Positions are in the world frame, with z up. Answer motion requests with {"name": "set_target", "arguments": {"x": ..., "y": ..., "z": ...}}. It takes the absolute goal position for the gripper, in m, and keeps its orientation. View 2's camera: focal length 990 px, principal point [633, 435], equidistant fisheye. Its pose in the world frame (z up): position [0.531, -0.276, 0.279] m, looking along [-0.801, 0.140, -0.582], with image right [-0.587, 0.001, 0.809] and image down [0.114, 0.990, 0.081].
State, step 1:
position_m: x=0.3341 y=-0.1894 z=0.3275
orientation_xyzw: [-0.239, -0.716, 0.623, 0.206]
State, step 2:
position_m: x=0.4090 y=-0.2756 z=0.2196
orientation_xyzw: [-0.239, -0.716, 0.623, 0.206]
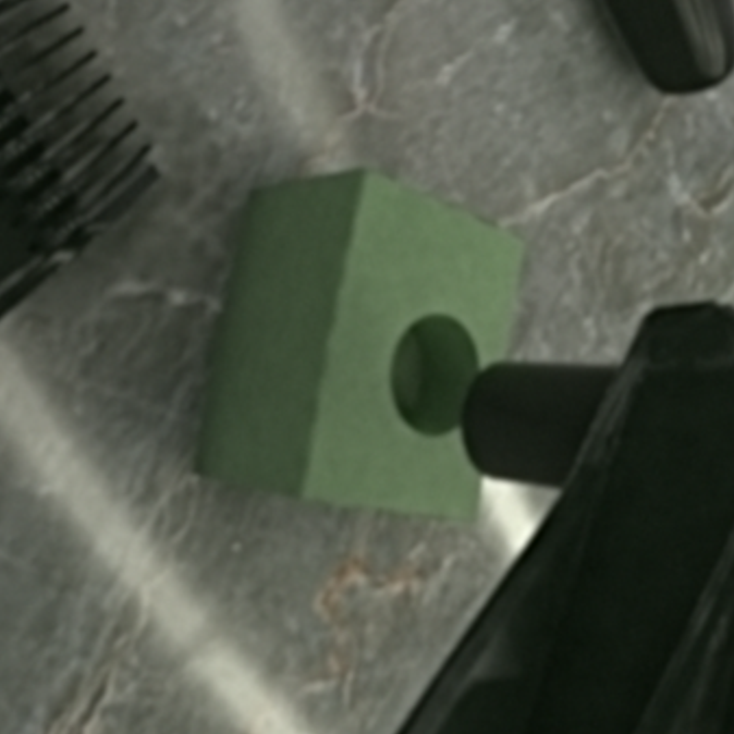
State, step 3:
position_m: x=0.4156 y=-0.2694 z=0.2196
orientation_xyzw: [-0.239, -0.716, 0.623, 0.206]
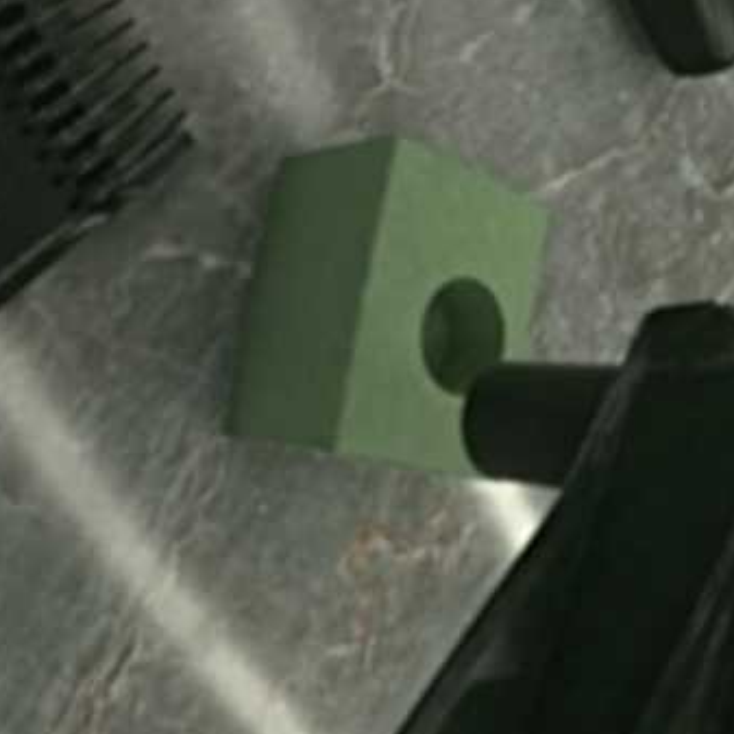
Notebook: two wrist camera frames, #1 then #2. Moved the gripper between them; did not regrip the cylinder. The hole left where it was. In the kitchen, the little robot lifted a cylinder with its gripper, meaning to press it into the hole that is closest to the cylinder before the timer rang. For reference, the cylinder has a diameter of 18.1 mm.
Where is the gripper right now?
x=0.4156 y=-0.2694 z=0.2196
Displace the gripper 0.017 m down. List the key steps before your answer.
Now at x=0.4156 y=-0.2694 z=0.2196
Move by x=0.0000 y=0.0000 z=-0.0170
x: 0.4156 + 0.0000 = 0.4156
y: -0.2694 + 0.0000 = -0.2694
z: 0.2196 - 0.0170 = 0.2026
Answer: {"name": "set_target", "arguments": {"x": 0.4156, "y": -0.2694, "z": 0.2026}}
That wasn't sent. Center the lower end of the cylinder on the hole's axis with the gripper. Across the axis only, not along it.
{"name": "set_target", "arguments": {"x": 0.4021, "y": -0.2810, "z": 0.2196}}
